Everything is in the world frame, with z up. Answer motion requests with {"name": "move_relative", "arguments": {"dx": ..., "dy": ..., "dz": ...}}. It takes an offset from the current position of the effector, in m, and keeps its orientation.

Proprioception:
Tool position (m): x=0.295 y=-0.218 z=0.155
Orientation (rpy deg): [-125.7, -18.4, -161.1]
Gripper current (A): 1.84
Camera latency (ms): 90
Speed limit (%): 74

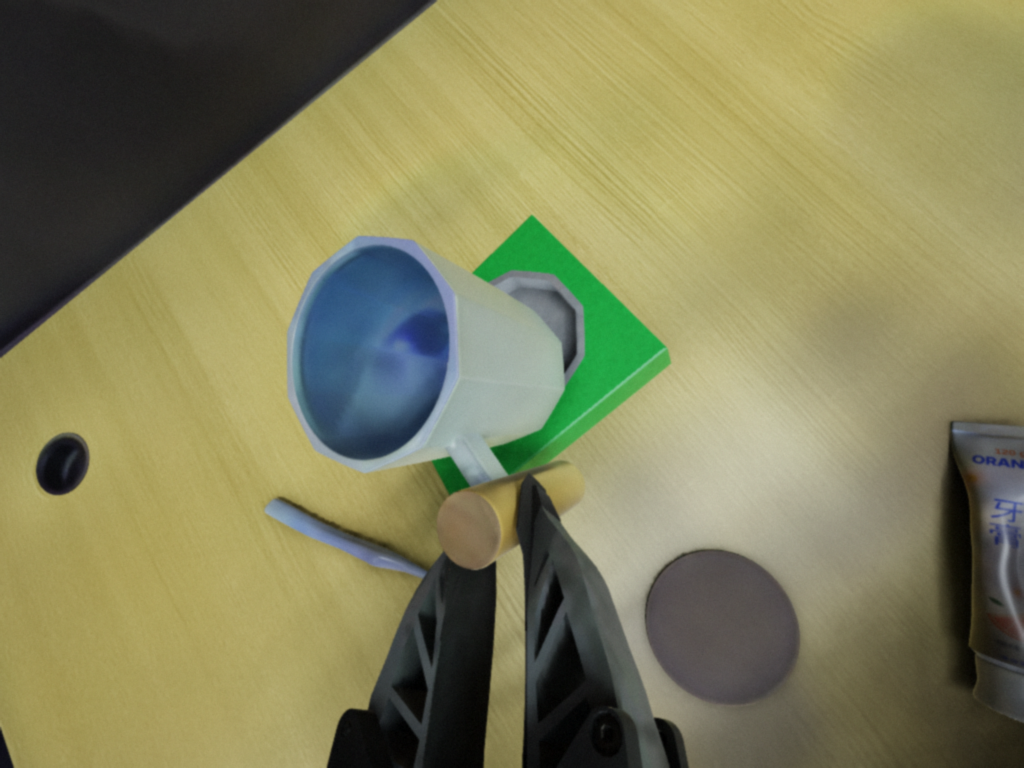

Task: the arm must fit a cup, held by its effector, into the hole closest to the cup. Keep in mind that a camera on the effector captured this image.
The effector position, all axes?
x=0.295 y=-0.218 z=0.155
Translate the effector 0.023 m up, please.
{"name": "move_relative", "arguments": {"dx": 0.000, "dy": 0.000, "dz": 0.023}}
